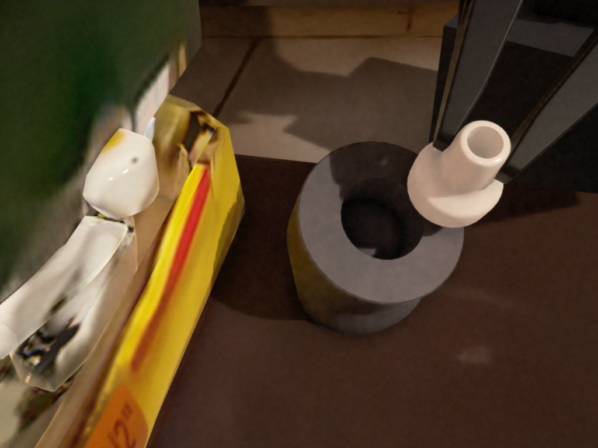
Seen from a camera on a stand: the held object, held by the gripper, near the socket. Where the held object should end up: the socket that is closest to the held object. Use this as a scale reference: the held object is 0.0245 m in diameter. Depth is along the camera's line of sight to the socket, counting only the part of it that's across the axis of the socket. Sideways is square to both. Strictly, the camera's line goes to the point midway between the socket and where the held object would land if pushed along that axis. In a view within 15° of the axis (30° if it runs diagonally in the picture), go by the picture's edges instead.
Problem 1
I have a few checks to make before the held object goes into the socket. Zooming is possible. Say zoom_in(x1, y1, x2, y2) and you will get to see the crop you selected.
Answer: zoom_in(278, 0, 598, 320)
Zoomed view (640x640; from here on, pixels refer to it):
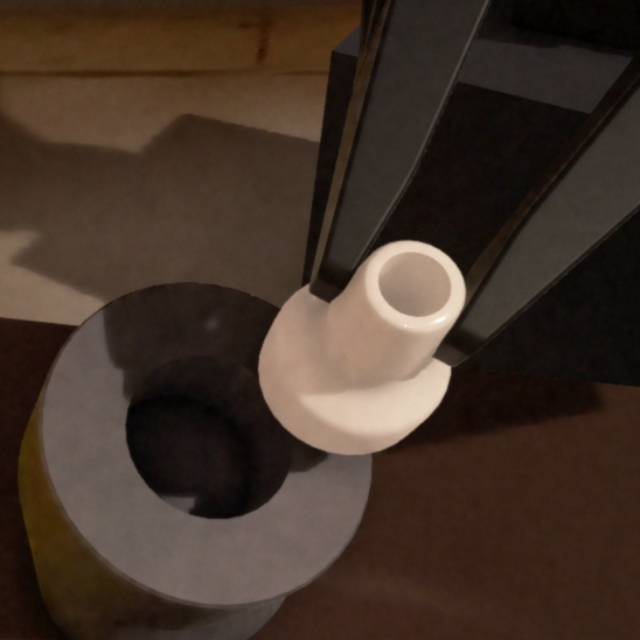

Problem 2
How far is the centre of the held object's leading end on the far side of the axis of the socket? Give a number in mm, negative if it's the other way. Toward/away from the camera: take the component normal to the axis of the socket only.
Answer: 16.8

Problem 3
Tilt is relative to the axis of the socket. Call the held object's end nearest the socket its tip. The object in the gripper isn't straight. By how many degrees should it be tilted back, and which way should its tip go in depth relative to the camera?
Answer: 8°, tip toward the camera

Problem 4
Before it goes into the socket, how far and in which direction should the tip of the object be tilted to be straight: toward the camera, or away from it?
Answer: 8° toward the camera
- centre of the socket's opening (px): [210, 434]
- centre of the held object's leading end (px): [342, 375]
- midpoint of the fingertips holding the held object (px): [393, 330]
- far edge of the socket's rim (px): [266, 383]
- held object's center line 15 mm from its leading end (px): [376, 332]
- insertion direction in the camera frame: [-0.15, 0.32, 0.94]
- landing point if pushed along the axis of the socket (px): [312, 401]
